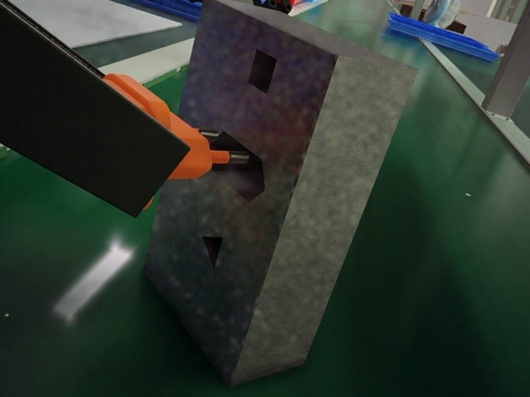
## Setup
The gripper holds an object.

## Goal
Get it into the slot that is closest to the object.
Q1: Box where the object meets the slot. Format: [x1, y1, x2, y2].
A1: [120, 60, 320, 260]
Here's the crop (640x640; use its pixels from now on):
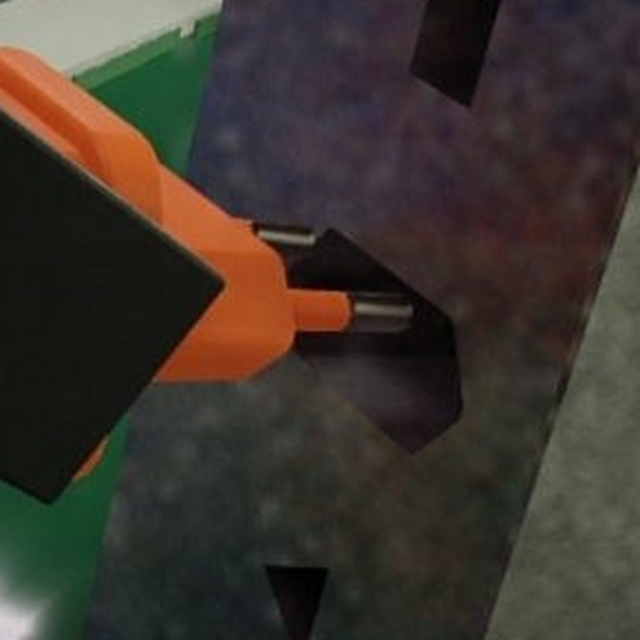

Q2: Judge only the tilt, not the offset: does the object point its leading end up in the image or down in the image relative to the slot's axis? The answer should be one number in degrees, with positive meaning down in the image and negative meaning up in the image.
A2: 0.5
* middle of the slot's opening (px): (370, 338)
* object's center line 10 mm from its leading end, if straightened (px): (275, 274)
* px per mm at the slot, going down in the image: 9.5
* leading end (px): (355, 276)
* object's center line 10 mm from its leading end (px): (280, 273)

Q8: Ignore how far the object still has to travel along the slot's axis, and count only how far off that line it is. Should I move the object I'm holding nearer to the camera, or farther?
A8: I should move it nearer.

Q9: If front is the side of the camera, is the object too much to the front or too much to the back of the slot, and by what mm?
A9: Too much to the back, 0.9 mm.

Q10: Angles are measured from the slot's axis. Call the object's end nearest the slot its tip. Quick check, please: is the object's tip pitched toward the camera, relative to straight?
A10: No

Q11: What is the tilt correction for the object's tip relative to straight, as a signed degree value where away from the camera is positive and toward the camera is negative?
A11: -5.2°
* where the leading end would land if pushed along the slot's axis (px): (365, 276)
